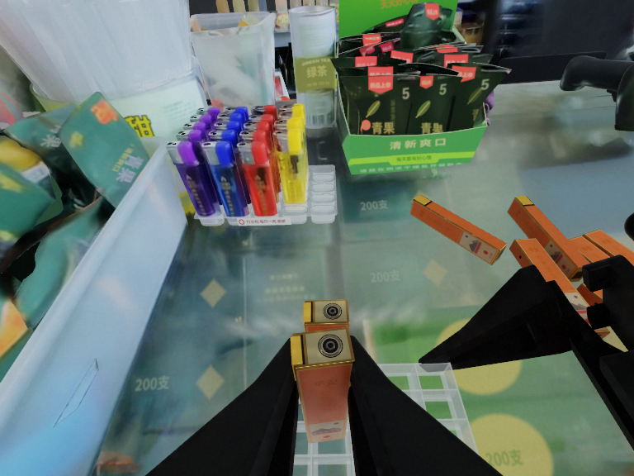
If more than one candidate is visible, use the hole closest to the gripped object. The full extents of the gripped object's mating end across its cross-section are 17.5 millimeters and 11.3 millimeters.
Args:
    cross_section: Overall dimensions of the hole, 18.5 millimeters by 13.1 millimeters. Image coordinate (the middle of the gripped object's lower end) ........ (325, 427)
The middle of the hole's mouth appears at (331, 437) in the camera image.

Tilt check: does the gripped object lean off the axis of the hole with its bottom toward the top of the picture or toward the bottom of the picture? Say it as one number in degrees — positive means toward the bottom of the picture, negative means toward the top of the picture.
1
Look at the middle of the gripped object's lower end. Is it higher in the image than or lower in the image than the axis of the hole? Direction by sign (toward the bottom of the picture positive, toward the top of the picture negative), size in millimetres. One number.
-2.6
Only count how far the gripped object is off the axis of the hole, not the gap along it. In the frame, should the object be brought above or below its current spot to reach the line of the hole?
Below
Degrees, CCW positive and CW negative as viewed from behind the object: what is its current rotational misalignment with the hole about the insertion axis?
7°
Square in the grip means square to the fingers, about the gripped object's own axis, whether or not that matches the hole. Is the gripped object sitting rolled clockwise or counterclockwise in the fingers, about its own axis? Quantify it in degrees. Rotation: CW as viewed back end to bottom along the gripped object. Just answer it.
7 deg counterclockwise
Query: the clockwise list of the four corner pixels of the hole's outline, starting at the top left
(312, 422), (349, 422), (351, 453), (312, 454)
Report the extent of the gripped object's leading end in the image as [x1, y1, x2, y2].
[306, 412, 345, 444]
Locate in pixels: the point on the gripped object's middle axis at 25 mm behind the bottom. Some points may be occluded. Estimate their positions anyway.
(324, 410)
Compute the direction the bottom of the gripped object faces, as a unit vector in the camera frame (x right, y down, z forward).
[0.03, 0.72, 0.69]
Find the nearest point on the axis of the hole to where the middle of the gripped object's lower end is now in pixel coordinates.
(331, 434)
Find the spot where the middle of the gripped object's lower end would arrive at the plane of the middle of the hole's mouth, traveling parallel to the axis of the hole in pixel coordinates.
(325, 431)
